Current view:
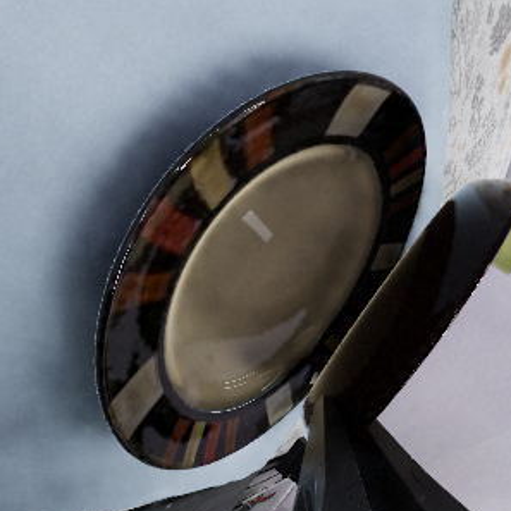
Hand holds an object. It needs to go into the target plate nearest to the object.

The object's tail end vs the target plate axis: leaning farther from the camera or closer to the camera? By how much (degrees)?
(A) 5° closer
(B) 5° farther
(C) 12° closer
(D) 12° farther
D
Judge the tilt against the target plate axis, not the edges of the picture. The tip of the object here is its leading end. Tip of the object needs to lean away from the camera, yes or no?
Yes
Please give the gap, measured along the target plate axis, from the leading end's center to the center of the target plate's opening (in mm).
21.9 mm
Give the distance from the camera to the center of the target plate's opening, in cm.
17.7 cm
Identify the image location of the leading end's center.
x=383, y=292
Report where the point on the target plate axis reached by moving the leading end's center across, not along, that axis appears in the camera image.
x=344, y=322
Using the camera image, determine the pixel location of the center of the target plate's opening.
x=311, y=298
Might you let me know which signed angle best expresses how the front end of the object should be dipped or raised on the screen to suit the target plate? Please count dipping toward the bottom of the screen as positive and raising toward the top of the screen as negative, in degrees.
+2°
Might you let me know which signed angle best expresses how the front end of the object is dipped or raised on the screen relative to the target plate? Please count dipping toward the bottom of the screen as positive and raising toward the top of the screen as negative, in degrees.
-2°
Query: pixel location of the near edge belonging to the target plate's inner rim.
x=148, y=225
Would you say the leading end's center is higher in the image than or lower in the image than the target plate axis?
Higher
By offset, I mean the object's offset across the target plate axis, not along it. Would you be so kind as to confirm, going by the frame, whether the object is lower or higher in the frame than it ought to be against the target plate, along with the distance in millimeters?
Higher, 24.6 mm
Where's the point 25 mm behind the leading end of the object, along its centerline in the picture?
x=418, y=318
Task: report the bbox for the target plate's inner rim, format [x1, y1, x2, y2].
[109, 83, 423, 459]
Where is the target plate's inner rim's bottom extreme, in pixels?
x=215, y=454
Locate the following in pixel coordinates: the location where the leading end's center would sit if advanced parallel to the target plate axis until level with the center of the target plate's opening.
x=353, y=273
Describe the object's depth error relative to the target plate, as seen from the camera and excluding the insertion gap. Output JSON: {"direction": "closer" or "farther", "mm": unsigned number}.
{"direction": "farther", "mm": 30.4}
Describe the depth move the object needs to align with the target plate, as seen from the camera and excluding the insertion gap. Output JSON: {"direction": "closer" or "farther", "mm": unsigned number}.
{"direction": "closer", "mm": 30.4}
